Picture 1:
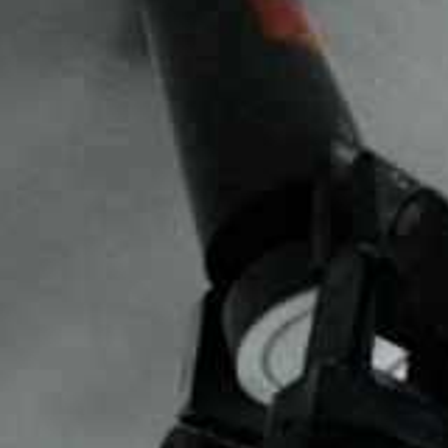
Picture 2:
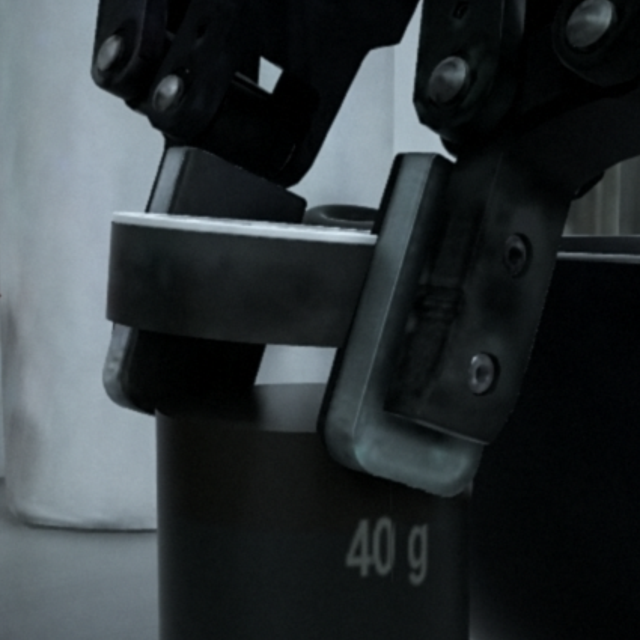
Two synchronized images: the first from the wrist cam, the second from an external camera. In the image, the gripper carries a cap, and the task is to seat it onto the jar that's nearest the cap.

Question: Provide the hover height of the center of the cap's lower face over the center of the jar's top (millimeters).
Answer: 9.7

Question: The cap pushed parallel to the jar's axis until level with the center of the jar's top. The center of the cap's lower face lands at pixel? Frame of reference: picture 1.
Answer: (311, 263)

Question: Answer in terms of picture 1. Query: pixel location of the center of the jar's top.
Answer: (303, 248)

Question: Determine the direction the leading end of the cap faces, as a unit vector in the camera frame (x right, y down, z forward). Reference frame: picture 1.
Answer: [-0.21, -0.59, 0.78]

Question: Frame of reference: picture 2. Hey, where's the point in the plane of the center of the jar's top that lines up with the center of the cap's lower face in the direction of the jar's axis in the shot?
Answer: (269, 403)

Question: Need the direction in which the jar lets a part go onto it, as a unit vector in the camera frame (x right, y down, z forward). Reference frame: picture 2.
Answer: [-0.01, 0.99, 0.12]

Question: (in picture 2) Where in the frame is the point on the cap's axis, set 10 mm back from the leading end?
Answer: (274, 248)

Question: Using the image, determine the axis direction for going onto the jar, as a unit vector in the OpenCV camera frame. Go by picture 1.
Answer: [-0.23, -0.64, 0.73]

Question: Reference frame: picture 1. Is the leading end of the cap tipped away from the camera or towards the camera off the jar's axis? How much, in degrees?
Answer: 4° away

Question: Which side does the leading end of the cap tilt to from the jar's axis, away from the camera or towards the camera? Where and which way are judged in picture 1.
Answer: away

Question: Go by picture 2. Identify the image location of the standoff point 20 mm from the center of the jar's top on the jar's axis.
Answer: (315, 246)

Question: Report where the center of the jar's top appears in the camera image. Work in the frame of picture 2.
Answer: (315, 403)

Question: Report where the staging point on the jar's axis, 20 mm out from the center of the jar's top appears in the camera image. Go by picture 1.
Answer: (330, 327)

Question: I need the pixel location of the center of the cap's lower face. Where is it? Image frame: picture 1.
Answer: (323, 300)

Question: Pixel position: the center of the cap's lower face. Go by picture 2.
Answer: (268, 327)

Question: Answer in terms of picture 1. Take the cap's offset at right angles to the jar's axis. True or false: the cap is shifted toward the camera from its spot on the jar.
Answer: False

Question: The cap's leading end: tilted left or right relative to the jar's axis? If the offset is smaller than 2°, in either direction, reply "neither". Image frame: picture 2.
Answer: left

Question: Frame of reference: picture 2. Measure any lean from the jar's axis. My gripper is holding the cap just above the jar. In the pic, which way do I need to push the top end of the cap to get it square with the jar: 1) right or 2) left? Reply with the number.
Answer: 2
